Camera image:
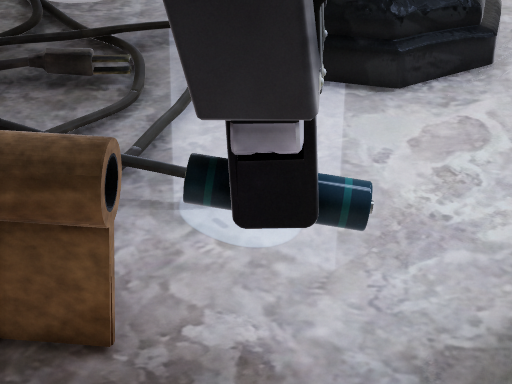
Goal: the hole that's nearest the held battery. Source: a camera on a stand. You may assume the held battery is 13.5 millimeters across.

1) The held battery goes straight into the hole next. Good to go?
No. Tilt the held battery's back end 5° up in the image and 5° towards the camera, pivoting on its leading end. Move the held battery 2.6 mm down in the image and 2.1 mm away from the camera. Then push it straight in.
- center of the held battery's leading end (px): (185, 177)
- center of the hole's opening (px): (111, 182)
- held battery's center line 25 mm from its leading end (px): (278, 192)
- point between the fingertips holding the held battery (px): (277, 205)
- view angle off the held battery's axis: 86°
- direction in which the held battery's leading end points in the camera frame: [-0.99, -0.16, 0.00]
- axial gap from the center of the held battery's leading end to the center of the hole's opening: 20.4 mm
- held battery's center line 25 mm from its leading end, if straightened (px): (279, 183)
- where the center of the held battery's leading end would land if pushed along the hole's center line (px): (110, 172)
